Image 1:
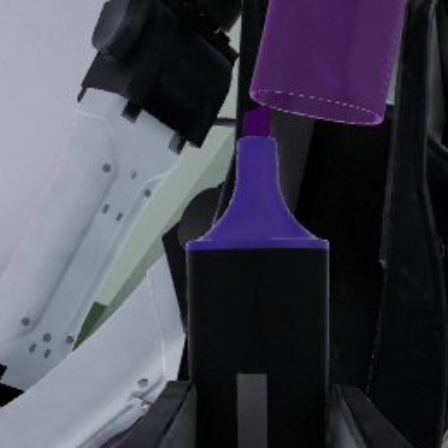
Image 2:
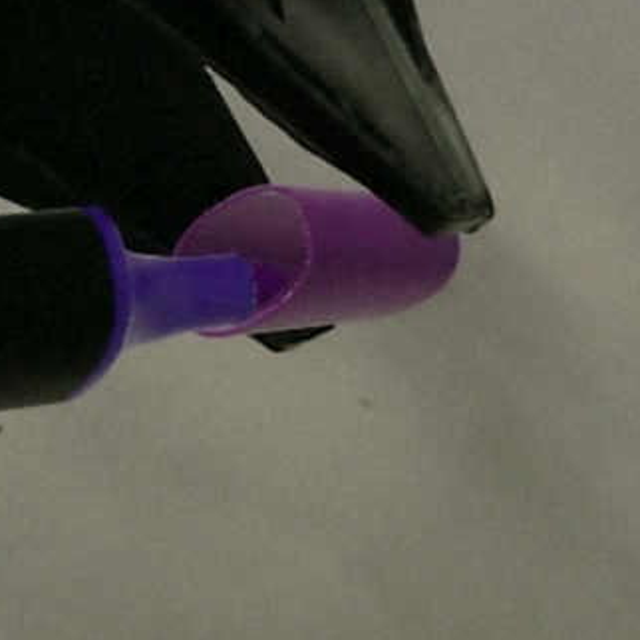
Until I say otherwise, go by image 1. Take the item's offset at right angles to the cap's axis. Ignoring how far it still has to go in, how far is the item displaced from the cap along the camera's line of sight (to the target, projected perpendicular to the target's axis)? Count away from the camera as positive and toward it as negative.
-5.2 mm
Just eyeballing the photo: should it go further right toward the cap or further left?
It should go further right.
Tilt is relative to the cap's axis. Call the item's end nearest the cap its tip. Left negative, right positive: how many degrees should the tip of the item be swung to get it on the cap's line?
12°
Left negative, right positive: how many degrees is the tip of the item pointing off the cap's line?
-12°
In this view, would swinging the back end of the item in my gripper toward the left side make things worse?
No
